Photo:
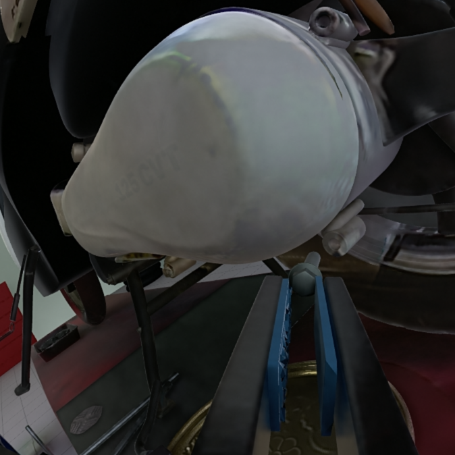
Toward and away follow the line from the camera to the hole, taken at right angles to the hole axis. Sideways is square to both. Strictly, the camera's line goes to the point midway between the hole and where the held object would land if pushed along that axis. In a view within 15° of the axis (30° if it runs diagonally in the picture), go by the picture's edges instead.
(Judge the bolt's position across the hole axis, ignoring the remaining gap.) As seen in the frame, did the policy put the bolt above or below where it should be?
Above
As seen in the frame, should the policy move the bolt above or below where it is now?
Below
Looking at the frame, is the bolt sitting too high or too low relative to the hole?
Too high
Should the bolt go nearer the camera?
No
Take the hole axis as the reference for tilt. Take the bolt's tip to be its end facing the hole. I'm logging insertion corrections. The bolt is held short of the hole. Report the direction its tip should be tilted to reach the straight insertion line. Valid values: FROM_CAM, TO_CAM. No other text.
TO_CAM
